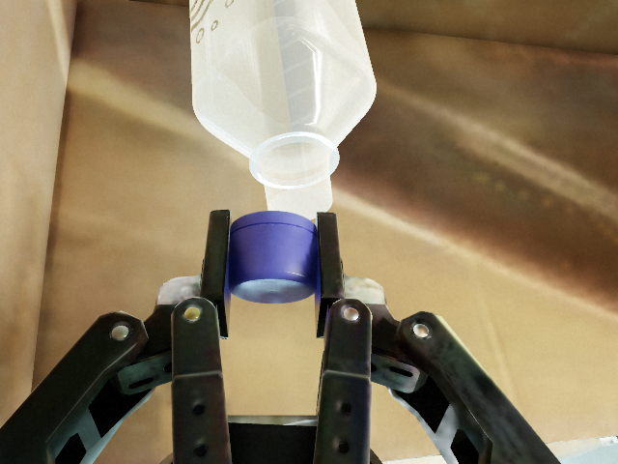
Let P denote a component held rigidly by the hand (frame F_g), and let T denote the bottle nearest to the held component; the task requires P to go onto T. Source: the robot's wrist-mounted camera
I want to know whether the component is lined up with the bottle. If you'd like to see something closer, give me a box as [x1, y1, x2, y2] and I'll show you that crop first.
[180, 90, 400, 310]
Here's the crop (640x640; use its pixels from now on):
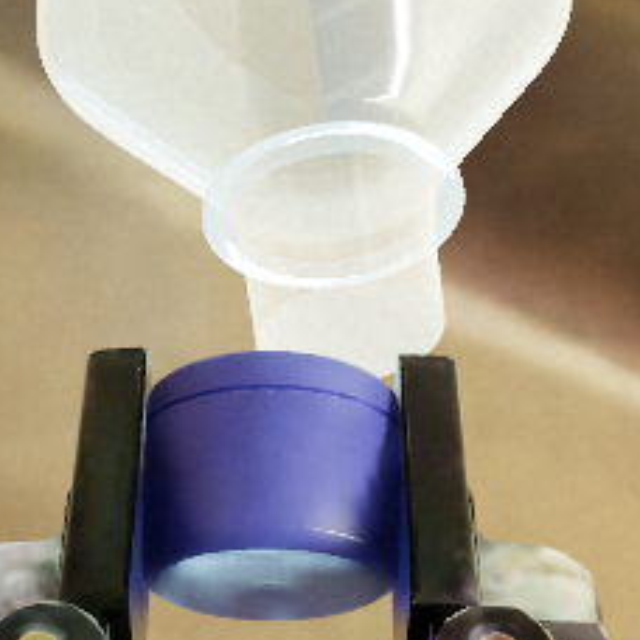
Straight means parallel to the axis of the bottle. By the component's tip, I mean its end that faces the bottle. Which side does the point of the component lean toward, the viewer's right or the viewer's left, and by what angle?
The viewer's right, 7°
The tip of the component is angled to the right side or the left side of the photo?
It is angled to the right side.
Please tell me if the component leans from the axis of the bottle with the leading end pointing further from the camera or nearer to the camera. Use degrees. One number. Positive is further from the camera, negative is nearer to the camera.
-5
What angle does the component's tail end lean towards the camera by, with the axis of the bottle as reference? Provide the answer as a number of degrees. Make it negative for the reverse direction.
-5
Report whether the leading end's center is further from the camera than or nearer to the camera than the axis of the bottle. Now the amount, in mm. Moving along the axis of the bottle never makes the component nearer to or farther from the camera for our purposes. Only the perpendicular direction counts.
5 mm nearer
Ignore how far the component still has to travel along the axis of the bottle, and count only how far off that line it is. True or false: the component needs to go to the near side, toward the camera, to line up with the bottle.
False
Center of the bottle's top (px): [351, 335]
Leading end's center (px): [273, 404]
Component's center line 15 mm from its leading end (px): [271, 528]
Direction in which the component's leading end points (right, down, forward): [-0.01, -0.91, 0.41]
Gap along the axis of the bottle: 11 mm
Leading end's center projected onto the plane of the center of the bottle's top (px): [264, 322]
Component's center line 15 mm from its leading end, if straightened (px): [286, 523]
